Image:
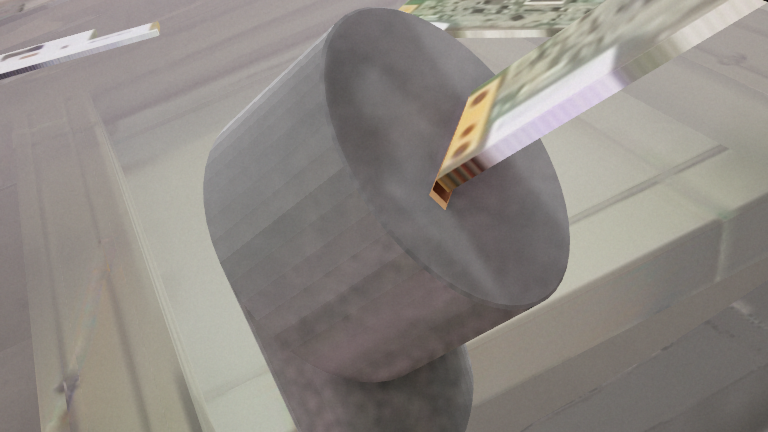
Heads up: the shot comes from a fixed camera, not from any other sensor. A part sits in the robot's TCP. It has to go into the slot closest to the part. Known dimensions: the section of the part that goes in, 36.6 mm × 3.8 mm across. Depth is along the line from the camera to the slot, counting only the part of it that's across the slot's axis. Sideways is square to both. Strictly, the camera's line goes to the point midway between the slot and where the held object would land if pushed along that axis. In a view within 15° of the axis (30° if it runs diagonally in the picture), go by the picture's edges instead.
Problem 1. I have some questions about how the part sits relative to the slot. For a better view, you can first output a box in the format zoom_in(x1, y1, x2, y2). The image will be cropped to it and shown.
zoom_in(340, 0, 720, 380)
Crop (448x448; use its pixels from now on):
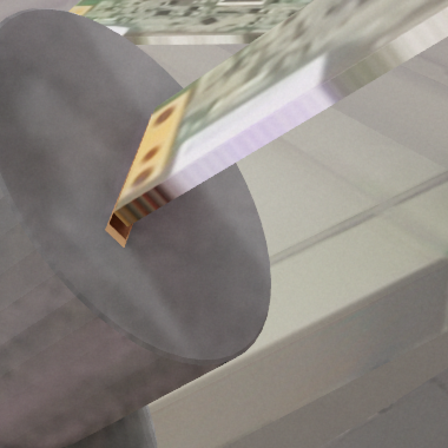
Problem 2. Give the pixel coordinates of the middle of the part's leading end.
(140,164)
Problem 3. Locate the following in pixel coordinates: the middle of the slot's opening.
(139,175)
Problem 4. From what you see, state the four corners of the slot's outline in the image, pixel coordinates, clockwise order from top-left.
(150,119), (165,134), (125,239), (108,223)
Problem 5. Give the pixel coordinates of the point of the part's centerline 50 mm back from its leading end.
(361,23)
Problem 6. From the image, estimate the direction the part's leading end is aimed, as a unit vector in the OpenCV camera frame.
[-0.69, 0.42, 0.59]
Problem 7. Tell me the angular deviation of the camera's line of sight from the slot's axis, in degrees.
59°
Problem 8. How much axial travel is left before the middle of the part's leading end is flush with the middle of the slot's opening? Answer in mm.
1 mm
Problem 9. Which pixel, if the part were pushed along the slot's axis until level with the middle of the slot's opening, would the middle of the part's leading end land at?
(136,167)
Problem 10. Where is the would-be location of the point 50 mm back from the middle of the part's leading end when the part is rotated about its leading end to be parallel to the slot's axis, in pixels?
(353,11)
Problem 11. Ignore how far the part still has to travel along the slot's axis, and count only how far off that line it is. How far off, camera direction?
1 mm too far from the camera.
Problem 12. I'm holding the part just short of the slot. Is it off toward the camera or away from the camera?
It's off away from the camera.
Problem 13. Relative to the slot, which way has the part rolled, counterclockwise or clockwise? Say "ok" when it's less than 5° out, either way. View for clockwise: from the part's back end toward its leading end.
ok
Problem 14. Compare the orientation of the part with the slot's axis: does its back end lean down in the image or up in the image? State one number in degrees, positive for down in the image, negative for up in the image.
3
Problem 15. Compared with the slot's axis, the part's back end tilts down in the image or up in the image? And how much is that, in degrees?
down, 3°
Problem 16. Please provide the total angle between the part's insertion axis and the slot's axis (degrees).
3°
